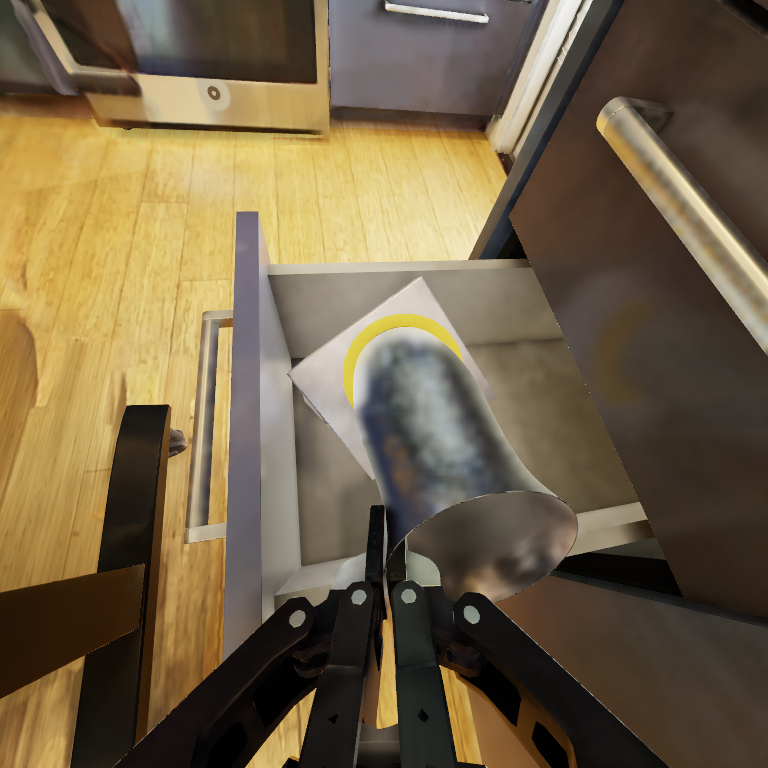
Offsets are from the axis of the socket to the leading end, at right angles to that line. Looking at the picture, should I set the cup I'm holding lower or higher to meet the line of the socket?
lower

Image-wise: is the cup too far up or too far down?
Too far up

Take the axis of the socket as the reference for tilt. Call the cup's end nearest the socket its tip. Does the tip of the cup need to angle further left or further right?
Further right

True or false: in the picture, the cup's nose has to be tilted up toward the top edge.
False

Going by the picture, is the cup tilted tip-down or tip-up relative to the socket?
tip-up

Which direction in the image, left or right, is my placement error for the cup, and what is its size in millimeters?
Left, 3.7 mm

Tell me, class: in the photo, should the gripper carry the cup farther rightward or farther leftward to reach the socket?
It should carry it farther rightward.
